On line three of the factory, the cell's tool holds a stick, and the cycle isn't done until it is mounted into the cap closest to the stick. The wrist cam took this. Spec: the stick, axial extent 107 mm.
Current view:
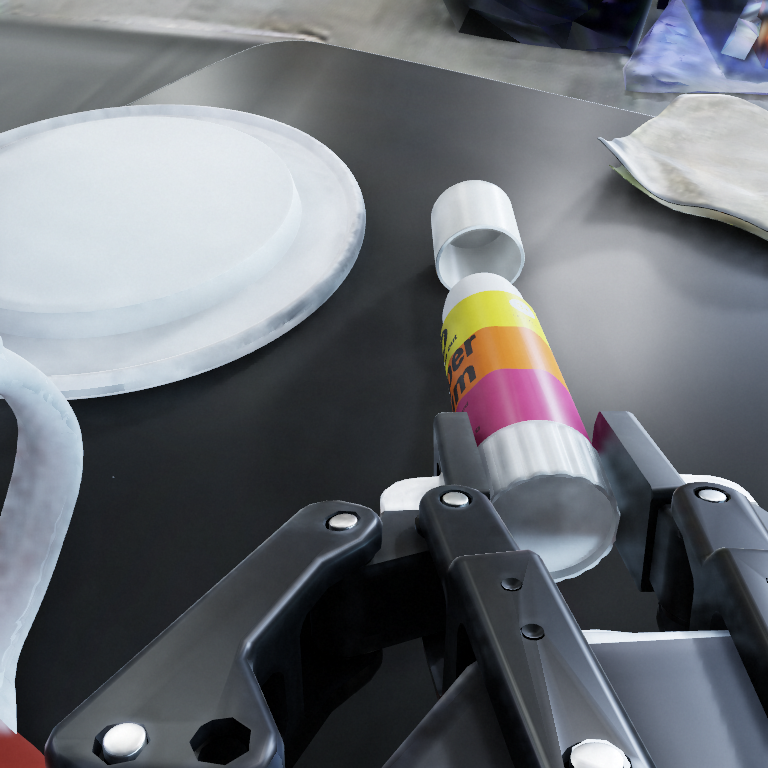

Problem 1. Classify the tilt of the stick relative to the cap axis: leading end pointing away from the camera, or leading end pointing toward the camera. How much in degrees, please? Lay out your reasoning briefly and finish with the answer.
If it were straight, the stick would be seen about 40° from end-on
It's seen about 26° from end-on
Its rear end leans 40 - 26 = 14° toward the camera, so its leading end points away from the camera
Answer: Away, 14°

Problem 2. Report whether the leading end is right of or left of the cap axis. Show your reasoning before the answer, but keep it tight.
Leading end at (481, 306), cap at (480, 263)
Gap along the axis ≈ 22.8 mm
Pushed straight in, it lands at (474, 264)
Its miss has a component of 6.1 px left
Scale that way ≈ 2.96 px/mm
Offset = 6.1 / 2.96 = 2.1 mm
Answer: Left

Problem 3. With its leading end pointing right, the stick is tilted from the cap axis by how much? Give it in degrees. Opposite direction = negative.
-3

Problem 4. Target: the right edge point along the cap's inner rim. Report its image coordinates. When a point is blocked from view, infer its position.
(521, 255)

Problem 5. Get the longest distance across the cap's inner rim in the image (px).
83 px

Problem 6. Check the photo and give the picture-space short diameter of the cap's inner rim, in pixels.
66 px

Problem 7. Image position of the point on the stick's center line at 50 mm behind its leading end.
(504, 386)

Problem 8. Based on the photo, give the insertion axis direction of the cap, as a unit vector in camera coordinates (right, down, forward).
[-0.02, -0.71, 0.71]

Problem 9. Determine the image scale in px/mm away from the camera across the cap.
2.4

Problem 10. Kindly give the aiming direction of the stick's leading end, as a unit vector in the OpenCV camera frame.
[-0.01, -0.51, 0.86]
